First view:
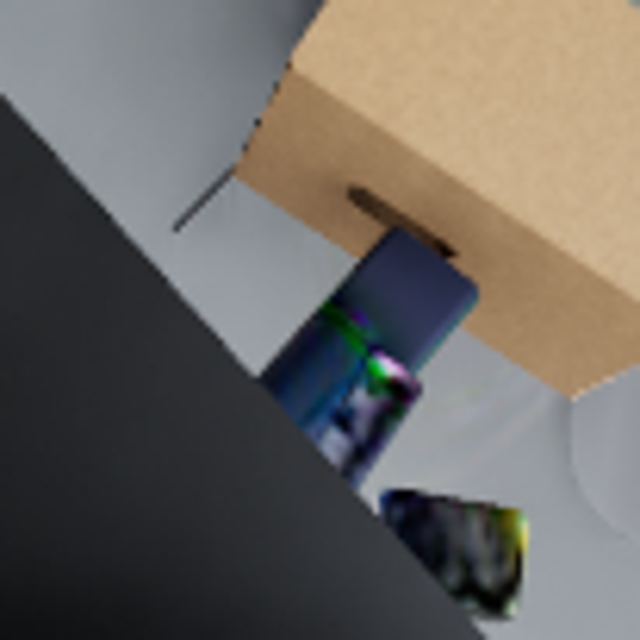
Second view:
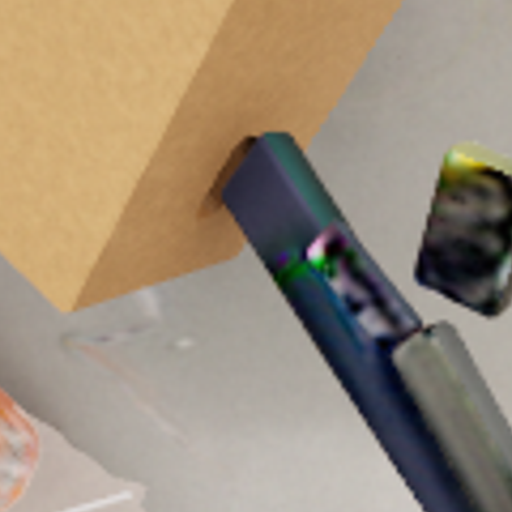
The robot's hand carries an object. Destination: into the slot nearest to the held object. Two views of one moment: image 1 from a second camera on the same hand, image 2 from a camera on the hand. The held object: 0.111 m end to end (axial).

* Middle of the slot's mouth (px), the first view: (401, 225)
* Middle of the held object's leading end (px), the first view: (437, 262)
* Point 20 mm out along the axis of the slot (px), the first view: (320, 358)
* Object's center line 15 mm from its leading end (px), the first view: (365, 343)
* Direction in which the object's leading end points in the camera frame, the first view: [0.59, -0.66, 0.47]
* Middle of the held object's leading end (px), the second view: (250, 159)
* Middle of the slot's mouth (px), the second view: (229, 177)
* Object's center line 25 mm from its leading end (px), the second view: (347, 312)
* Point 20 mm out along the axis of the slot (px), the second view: (329, 275)
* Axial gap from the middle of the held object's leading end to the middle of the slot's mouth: 2 mm
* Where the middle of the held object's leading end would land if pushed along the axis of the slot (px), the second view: (237, 146)
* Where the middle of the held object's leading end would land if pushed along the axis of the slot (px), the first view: (447, 245)

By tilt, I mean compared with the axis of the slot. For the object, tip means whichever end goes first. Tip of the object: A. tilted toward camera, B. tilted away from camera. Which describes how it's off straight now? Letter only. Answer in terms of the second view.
B

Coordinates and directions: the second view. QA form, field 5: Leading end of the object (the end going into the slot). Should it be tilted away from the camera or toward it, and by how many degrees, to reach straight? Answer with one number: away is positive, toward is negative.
-3°

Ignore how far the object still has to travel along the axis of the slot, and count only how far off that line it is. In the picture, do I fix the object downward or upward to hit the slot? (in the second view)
Fix it downward in the picture.

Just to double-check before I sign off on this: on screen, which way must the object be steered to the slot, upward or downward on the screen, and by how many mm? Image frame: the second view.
Downward, 4 mm

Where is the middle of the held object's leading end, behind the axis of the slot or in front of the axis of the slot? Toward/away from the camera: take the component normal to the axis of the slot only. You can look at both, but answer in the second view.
In front

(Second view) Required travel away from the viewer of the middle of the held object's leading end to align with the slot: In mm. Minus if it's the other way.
5
